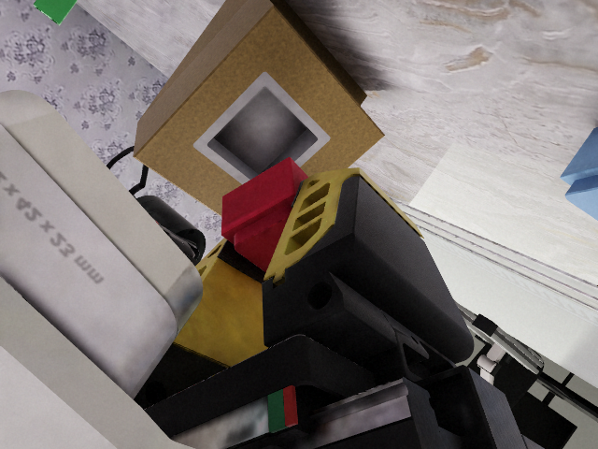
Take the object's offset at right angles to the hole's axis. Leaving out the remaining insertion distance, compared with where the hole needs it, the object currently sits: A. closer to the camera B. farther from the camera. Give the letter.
B
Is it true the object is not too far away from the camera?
No
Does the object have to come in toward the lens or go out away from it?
in
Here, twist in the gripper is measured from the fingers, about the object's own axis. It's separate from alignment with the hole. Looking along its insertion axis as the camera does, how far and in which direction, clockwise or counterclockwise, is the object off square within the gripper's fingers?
It's 6° clockwise off square in the fingers.
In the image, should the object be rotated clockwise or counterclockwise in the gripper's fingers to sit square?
counterclockwise
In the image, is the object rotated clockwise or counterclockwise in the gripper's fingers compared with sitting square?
clockwise
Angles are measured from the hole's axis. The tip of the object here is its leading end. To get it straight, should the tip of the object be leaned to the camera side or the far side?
Lean it 9° to the far side.
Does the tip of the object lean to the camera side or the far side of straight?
It leans to the camera side, by 9°.
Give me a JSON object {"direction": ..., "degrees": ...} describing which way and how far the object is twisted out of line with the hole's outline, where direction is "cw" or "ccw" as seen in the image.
{"direction": "cw", "degrees": 6}
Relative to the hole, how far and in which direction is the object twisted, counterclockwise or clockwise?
It's twisted 6° clockwise.
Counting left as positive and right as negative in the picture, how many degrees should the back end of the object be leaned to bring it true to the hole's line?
-10°
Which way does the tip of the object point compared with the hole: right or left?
Right
